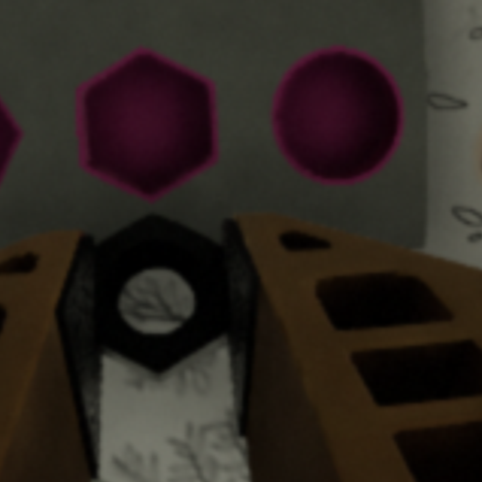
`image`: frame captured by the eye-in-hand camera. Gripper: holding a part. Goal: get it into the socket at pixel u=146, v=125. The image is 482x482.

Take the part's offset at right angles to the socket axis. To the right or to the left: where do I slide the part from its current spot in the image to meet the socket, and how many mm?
To the left, 2.5 mm

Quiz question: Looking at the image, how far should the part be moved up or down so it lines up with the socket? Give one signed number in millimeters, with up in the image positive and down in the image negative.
+21.8 mm

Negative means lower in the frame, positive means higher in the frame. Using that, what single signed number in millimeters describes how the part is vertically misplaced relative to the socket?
-21.8 mm

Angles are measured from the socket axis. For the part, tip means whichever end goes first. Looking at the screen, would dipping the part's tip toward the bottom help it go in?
No
